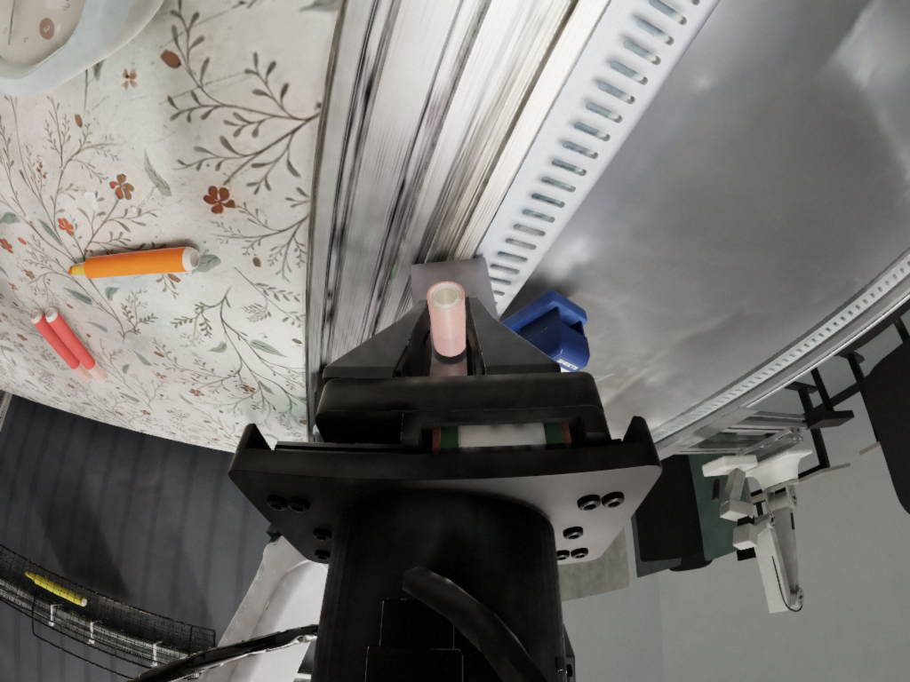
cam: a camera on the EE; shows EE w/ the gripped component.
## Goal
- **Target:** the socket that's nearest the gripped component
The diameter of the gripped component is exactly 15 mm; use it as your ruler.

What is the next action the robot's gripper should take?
It's lined up and straight, so push it straight in.
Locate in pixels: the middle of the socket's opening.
(450, 348)
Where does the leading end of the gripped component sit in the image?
(450, 342)
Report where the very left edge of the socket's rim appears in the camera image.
(432, 349)
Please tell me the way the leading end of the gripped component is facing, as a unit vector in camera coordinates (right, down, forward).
[0.04, 0.53, 0.85]
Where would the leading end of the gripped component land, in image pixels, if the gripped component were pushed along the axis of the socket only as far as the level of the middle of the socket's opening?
(450, 348)
